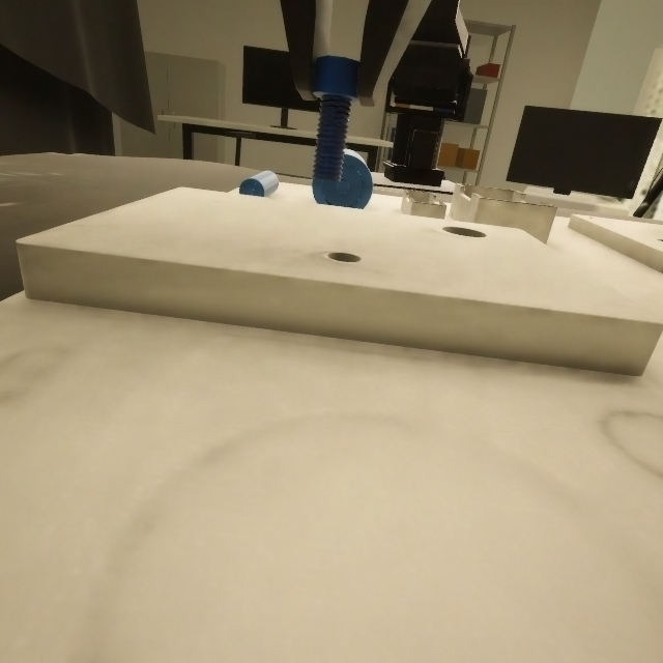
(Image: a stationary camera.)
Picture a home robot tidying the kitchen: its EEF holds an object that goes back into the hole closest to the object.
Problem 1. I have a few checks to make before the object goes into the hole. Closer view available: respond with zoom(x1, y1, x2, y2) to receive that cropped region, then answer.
zoom(160, 0, 440, 280)
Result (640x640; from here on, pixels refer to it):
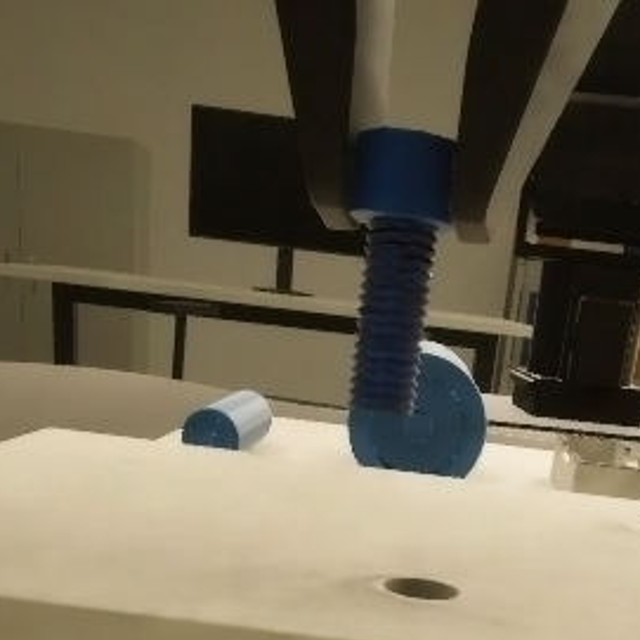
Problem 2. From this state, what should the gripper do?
Swing the object's rear end 6.0 deg toward the camera, pivoting on its leading end. Shift the object 7 mm right and 8 mm toward the camera. Then guide it straight in.
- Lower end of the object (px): (380, 411)
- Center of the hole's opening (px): (421, 587)
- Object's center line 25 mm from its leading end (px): (409, 174)
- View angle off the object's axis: 89.9 deg
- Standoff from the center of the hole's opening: 18 mm
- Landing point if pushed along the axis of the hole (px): (364, 563)
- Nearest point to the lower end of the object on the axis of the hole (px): (441, 426)
